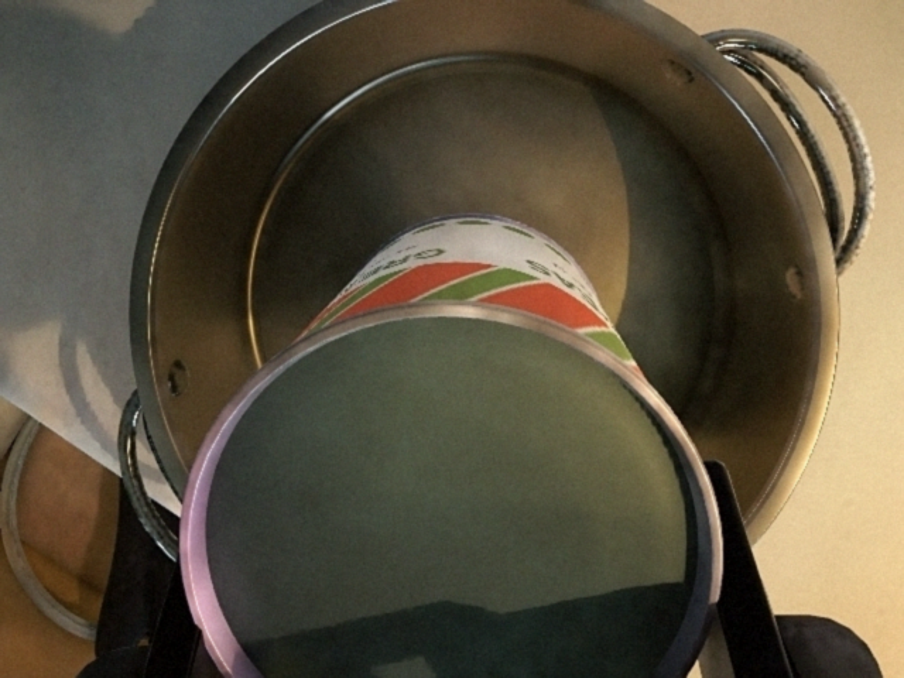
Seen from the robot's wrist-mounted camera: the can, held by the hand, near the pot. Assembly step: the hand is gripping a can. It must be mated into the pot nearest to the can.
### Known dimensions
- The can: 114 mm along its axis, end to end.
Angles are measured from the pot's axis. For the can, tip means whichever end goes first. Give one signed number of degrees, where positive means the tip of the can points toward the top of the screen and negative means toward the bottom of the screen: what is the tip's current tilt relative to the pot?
6
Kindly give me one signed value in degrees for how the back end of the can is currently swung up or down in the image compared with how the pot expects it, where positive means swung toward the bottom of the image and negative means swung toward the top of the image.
+6°
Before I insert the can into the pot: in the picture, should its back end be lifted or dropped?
Lifted
